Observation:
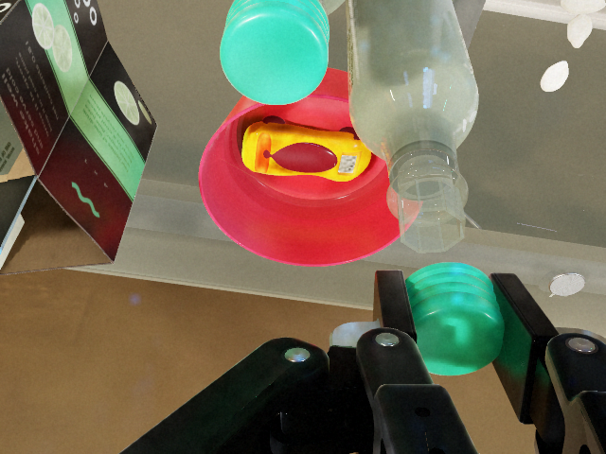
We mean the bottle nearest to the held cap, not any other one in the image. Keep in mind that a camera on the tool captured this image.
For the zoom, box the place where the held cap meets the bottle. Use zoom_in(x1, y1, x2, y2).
zoom_in(340, 100, 600, 360)
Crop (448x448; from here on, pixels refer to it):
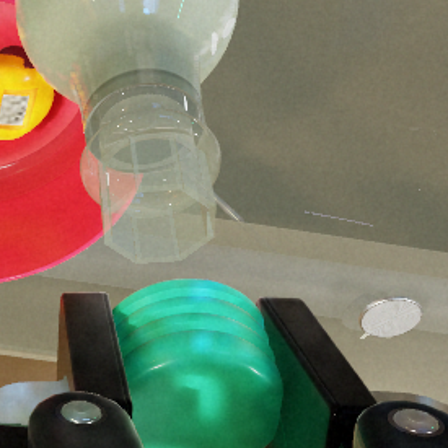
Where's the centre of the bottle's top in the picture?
(159, 225)
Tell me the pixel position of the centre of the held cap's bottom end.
(180, 339)
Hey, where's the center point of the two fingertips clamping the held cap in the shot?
(178, 349)
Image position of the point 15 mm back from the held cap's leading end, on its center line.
(194, 410)
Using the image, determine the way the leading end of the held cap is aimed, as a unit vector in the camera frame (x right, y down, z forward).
[0.05, -0.59, 0.81]
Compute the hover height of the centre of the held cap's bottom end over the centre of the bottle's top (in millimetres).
27.4 mm
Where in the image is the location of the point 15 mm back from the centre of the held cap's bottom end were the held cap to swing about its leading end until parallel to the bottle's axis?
(193, 420)
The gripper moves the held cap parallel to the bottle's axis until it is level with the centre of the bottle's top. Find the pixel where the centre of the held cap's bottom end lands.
(160, 215)
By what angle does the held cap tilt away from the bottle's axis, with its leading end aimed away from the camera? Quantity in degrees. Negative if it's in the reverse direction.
8
